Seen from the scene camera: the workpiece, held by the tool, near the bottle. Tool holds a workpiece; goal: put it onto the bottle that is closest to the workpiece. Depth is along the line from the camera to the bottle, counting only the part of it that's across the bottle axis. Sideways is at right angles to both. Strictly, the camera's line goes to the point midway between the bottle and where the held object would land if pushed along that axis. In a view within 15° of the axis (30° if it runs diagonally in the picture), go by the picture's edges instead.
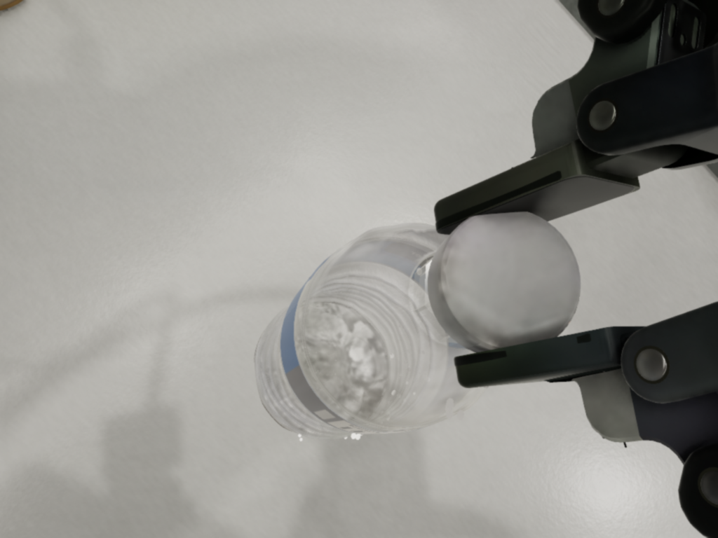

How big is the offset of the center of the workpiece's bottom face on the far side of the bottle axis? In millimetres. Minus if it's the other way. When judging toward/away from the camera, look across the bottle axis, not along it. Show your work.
Leading end at (493, 288), bottle at (471, 290)
Gap along the axis ≈ 11.6 mm
Pushed straight on, it lands at (472, 299)
Its miss has a component of 3.7 px closer to the camera
Scale that way ≈ 3.91 px/mm
Offset = 3.7 / 3.91 = 0.9 mm
So: -0.9
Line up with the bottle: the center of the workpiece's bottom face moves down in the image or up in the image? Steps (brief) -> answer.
Leading end at (493, 288), bottle at (471, 290)
Gap along the axis ≈ 11.6 mm
Pushed straight on, it lands at (472, 299)
Its miss has a component of 8.3 px down in the image
Scale that way ≈ 4.34 px/mm
Offset = 8.3 / 4.34 = 1.9 mm
So: Up
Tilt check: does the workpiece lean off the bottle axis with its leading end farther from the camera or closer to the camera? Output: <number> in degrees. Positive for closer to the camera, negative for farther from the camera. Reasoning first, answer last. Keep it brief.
If it were straight, the workpiece would be seen about 28° from end-on
It's seen about 21° from end-on
Its rear end leans 28 - 21 = 7° closer to the camera, so its leading end points farther from the camera
So: -7
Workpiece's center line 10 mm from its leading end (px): (508, 279)
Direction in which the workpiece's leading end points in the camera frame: [-0.13, 0.22, 0.97]
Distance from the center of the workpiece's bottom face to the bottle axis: 2.1 mm
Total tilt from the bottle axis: 7°
